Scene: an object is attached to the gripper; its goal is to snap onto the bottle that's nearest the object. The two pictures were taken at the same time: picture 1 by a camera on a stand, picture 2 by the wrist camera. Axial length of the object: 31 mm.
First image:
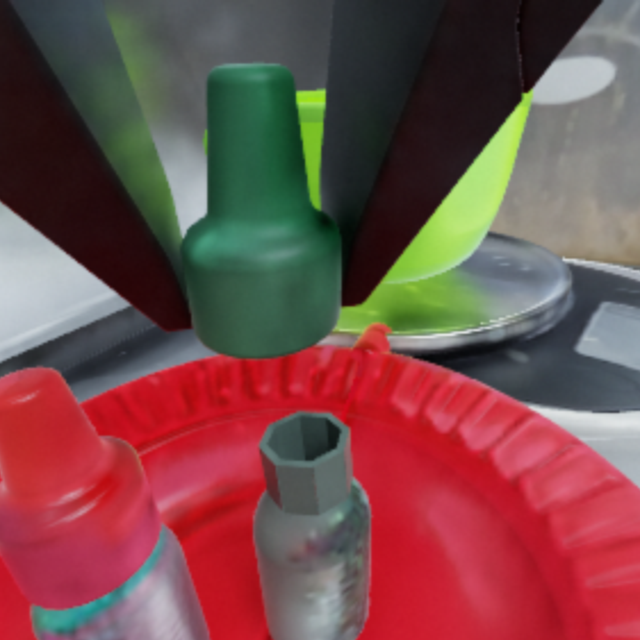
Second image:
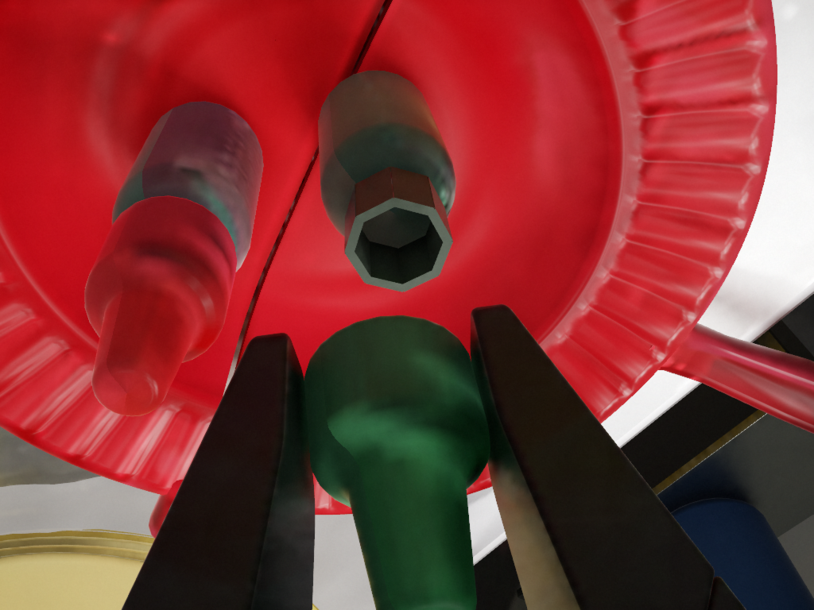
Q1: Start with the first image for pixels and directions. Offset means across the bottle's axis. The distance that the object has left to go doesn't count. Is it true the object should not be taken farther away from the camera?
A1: No
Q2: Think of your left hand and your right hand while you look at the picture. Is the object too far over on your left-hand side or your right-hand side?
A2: It's too far over on the left-hand side.
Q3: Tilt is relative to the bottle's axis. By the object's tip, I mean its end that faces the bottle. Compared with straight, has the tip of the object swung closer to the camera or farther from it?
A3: farther
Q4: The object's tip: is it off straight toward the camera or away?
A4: Away, by 6°.
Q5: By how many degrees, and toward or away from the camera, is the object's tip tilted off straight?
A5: 6 degrees, away from the camera.
